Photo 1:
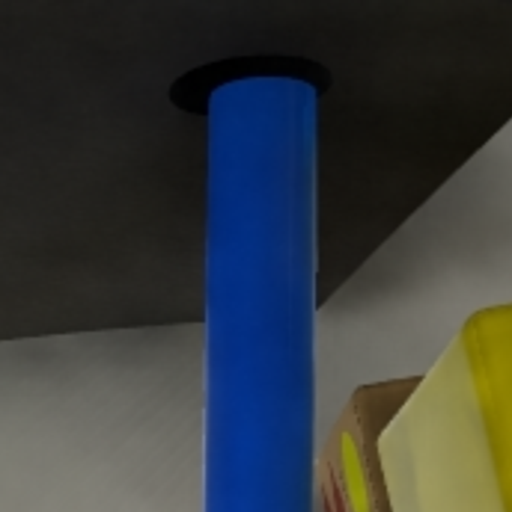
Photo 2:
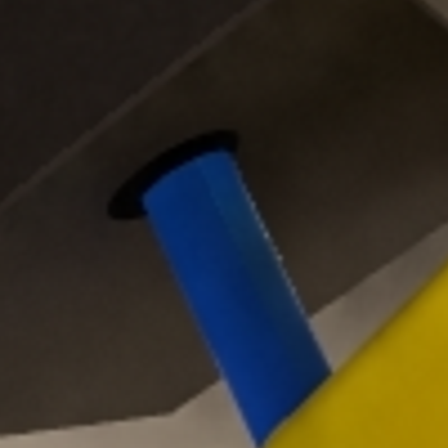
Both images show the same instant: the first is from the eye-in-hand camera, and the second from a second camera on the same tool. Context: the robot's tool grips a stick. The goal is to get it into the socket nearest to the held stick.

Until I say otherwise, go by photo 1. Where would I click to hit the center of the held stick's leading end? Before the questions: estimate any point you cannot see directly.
[263, 92]
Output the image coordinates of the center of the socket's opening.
[250, 87]
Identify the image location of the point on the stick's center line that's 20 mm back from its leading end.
[264, 333]
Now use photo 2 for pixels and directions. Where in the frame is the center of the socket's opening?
[173, 176]
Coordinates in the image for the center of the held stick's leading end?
[184, 175]
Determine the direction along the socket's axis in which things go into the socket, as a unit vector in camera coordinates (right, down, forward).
[-0.52, -0.83, 0.21]
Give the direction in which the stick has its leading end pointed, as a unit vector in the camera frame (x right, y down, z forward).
[-0.45, -0.88, 0.14]
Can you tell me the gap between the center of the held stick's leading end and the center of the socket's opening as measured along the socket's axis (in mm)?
0.6 mm
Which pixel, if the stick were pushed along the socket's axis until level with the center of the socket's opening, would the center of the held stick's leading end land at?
[181, 169]
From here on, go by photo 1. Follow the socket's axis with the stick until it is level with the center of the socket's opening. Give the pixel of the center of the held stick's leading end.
[262, 86]
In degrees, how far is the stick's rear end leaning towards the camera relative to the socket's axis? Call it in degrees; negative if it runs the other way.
-1
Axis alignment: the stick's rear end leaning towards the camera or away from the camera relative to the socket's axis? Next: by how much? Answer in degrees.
away, 1°
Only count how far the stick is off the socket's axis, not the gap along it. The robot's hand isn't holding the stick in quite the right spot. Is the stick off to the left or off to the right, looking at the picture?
It's off to the right.
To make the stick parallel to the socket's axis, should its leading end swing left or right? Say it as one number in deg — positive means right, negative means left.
-6
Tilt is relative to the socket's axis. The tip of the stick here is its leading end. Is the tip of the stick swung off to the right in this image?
Yes.
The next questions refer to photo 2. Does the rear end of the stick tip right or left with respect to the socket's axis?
left
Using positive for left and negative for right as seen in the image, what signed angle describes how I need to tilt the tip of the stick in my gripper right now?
5°
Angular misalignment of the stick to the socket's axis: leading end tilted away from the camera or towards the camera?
towards
